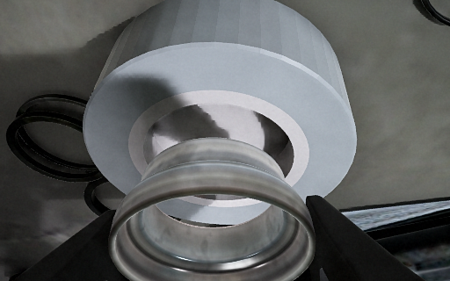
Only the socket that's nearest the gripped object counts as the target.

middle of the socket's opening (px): (218, 159)
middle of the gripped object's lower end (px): (213, 189)
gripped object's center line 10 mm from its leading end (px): (213, 225)
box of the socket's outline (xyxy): [143, 103, 293, 200]
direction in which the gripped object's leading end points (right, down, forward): [-0.02, -0.67, 0.74]
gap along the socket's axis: 14 mm
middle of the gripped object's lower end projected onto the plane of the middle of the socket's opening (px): (217, 146)

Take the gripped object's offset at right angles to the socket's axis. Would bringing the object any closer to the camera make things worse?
Yes

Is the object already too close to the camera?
Yes

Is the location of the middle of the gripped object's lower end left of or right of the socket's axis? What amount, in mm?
0 mm

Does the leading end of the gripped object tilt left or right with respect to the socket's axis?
left

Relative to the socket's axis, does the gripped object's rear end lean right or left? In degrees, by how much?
4 degrees right

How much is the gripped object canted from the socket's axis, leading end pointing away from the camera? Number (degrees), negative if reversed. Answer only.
6

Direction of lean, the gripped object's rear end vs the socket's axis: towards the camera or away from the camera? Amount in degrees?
6 degrees towards
